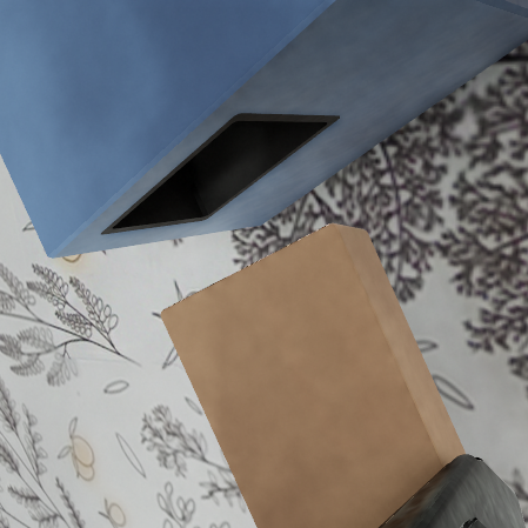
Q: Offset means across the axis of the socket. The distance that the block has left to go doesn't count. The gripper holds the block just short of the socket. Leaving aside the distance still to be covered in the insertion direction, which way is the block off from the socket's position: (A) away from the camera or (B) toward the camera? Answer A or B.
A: B
